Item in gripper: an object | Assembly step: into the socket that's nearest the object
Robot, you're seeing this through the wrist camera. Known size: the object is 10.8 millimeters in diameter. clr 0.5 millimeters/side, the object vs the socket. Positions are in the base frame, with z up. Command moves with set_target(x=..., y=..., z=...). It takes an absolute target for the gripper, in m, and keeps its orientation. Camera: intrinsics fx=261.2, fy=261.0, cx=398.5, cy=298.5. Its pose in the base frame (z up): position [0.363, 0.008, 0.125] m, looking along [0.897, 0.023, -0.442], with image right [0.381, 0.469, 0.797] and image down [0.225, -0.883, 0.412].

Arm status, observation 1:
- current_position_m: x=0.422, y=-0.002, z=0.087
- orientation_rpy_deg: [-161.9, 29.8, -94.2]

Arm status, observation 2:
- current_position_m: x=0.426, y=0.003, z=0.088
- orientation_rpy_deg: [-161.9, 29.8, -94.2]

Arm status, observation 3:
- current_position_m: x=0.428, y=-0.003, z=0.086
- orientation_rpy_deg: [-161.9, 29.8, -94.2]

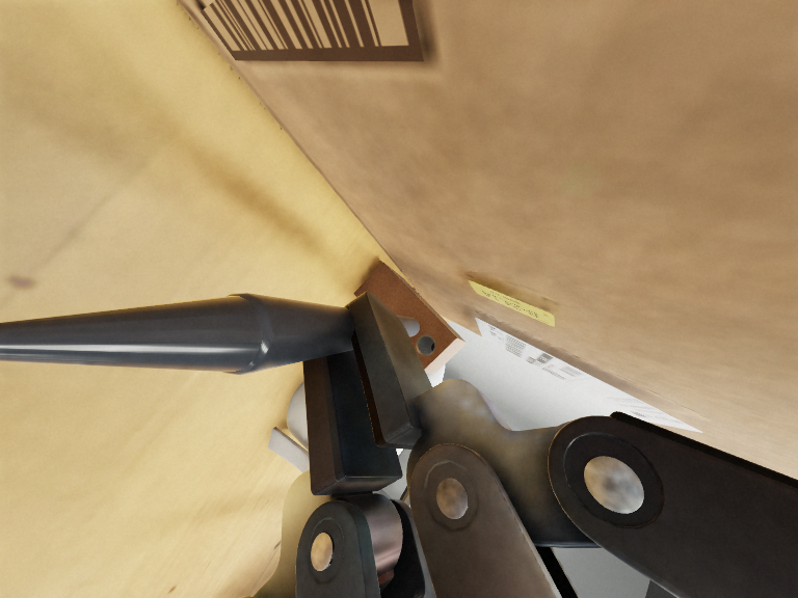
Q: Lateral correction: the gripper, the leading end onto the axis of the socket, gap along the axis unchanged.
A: set_target(x=0.428, y=-0.011, z=0.089)
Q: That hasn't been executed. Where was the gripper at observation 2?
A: x=0.426, y=0.003, z=0.088
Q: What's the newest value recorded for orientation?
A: [-161.9, 29.8, -94.2]
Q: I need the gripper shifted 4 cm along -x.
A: set_target(x=0.388, y=-0.003, z=0.086)
